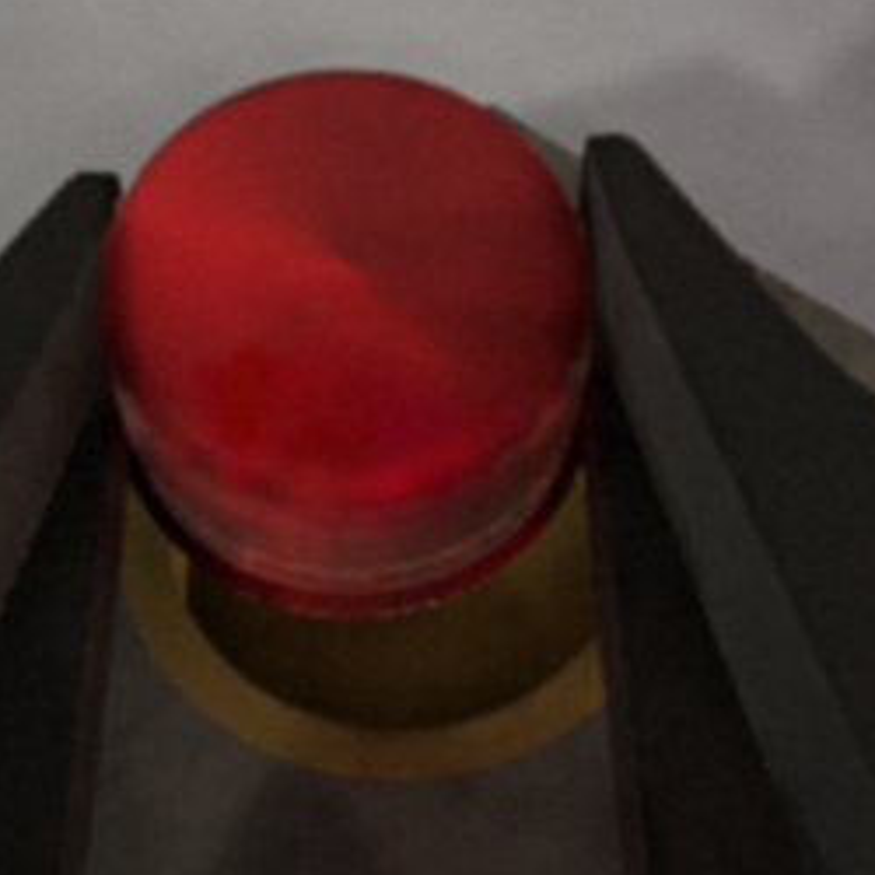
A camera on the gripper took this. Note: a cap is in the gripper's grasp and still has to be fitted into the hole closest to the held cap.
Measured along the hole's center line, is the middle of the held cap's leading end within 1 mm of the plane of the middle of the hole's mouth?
No
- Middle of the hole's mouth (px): (399, 519)
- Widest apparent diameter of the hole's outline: 461 px
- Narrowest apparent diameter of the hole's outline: 395 px
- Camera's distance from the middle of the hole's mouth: 14.0 cm
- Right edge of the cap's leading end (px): (590, 384)

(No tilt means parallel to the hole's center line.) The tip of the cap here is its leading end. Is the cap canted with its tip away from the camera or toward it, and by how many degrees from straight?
Tip away from the camera, 9°
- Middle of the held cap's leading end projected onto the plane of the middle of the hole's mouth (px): (360, 521)
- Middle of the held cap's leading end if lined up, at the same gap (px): (397, 394)
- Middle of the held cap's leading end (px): (352, 396)
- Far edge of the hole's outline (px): (391, 331)
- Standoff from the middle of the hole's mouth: 20.0 mm
